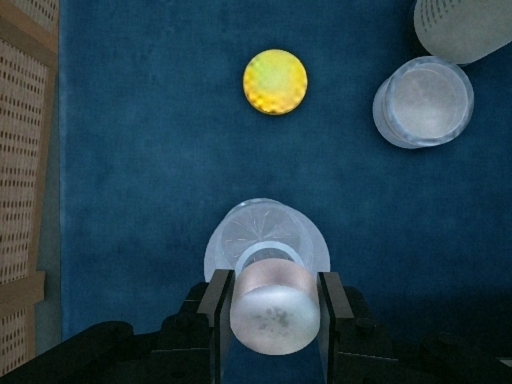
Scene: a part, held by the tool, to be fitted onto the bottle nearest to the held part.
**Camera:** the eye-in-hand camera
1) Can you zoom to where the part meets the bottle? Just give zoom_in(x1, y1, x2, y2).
zoom_in(200, 170, 360, 330)
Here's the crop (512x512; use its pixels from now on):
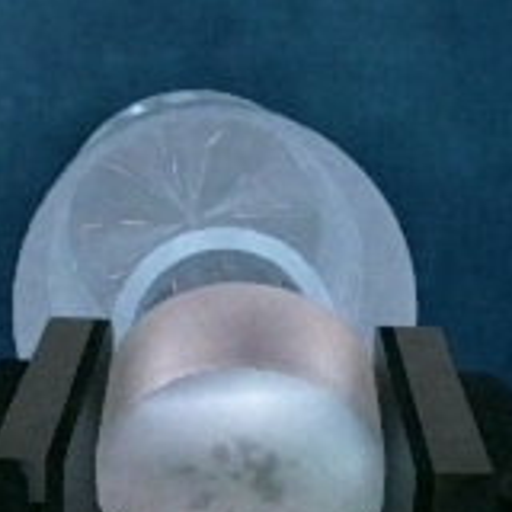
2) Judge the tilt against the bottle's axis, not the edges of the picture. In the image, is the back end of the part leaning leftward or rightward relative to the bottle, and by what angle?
Leftward, 3.8°
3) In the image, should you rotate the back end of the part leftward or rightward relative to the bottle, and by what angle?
Rightward, 3.8°
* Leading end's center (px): (240, 394)
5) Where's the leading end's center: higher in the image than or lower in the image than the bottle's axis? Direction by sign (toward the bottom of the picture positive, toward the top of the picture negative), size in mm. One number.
-0.6
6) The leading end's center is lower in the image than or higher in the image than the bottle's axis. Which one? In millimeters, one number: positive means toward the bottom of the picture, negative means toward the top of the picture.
-0.6
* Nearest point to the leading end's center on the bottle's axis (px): (238, 399)
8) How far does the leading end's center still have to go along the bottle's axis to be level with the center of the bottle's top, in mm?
Unclear when looking along the axis: about 28 to 48 mm. A side view would help.
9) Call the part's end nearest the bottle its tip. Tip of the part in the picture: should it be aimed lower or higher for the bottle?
lower
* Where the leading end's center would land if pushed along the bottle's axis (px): (225, 338)
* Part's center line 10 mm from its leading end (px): (240, 454)
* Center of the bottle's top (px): (223, 342)
